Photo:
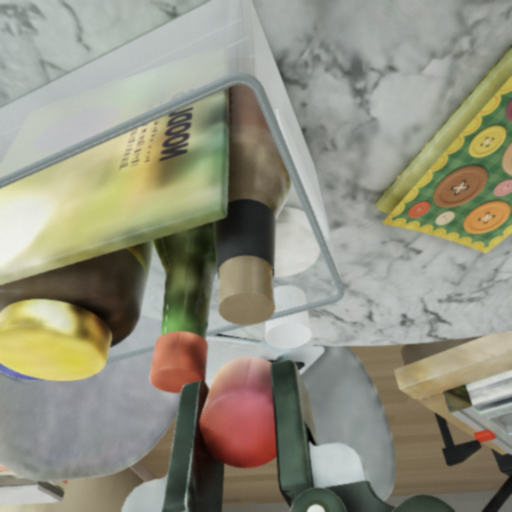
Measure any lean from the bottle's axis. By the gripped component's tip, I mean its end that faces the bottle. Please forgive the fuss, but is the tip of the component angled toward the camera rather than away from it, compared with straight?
No
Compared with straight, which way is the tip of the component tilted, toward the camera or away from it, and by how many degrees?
Away from the camera, 32°
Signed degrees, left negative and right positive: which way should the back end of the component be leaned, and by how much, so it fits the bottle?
+5°
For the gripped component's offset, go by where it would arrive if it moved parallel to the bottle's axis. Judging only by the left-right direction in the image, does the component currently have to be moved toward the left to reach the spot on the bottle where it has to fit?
Yes
